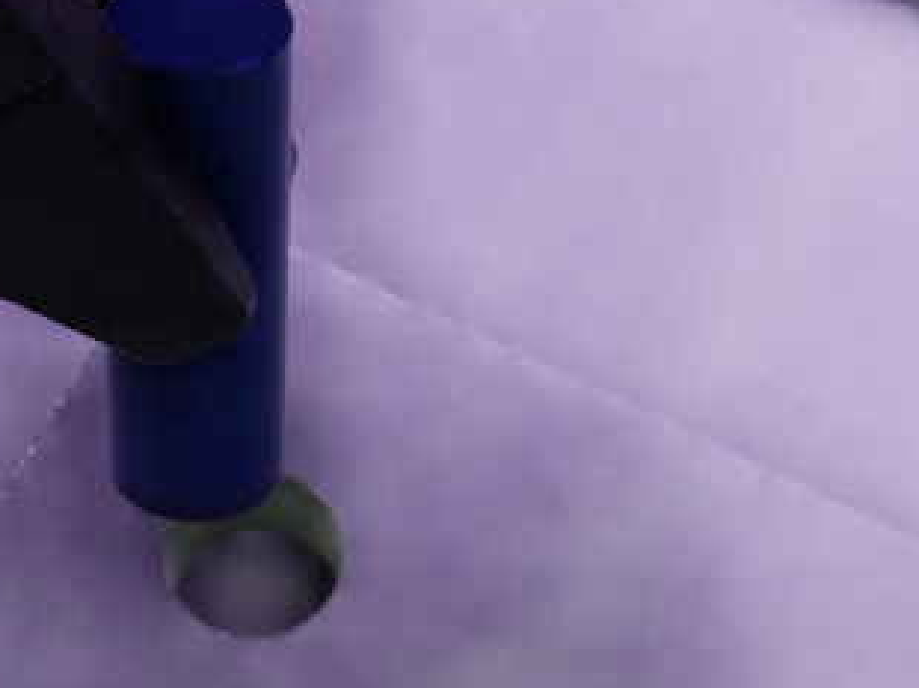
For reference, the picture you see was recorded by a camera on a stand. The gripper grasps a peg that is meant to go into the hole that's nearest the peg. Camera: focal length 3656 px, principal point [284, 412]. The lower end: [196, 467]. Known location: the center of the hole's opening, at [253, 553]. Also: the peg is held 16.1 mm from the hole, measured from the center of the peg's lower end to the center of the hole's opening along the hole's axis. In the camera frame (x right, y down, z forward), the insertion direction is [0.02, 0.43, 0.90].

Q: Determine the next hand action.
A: Swing the peg's upper end 3.5° left and 24.4° closer to the camera, pivoting on its lower end. Shift the peg 5 mm right and 2 mm closer to the camera. Then guide it straight in.
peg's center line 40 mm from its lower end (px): [196, 107]
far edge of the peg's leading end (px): [190, 410]
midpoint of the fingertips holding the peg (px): [226, 264]
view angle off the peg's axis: 48.9°
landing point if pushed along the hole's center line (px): [202, 537]
